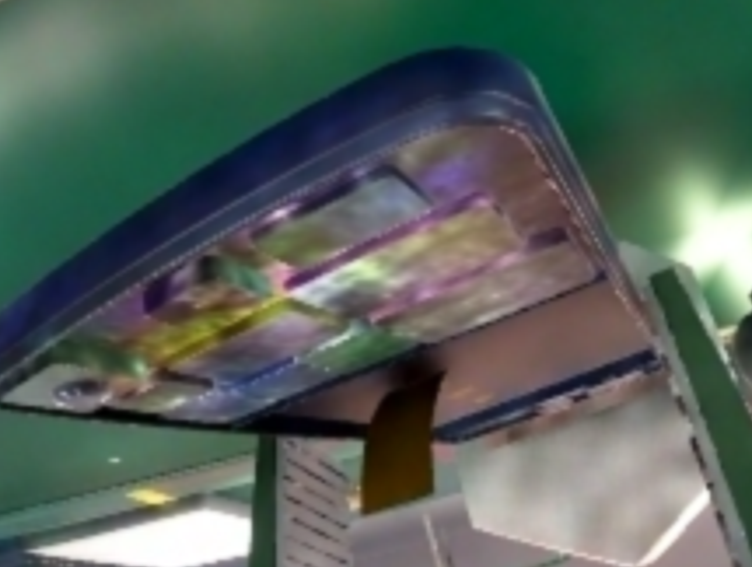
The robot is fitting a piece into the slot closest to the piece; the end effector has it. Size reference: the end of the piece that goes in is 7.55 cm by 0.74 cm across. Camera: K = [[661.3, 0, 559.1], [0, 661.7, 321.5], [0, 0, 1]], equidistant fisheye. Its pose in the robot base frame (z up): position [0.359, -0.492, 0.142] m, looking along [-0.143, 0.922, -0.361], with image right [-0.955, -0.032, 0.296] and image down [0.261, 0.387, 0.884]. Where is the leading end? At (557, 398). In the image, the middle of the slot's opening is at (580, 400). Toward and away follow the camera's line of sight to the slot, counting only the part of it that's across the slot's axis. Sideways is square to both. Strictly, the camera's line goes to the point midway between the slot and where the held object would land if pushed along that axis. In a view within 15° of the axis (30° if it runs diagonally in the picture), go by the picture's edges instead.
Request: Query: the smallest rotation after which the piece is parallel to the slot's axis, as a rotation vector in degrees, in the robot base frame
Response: [6, 2, 4]
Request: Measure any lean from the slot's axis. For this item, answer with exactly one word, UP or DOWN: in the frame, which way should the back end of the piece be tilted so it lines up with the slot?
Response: UP
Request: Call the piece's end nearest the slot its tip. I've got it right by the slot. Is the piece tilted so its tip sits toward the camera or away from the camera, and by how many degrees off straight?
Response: Tip away from the camera, 8°
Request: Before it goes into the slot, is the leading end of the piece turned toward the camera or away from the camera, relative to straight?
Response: away
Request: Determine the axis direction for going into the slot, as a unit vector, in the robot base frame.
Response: [-0.37, 0.93, 0.00]
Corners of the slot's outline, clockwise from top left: (478, 422), (680, 344), (692, 374), (486, 452)
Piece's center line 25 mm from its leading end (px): (537, 392)
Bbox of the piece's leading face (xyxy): [461, 351, 658, 441]
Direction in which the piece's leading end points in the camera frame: [0.22, 0.18, 0.96]
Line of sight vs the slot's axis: 19 degrees
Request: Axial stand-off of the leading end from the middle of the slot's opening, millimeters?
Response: Can't tell exactly at this size: probably 6 to 30 mm. A closer look would help.
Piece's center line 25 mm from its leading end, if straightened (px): (528, 384)
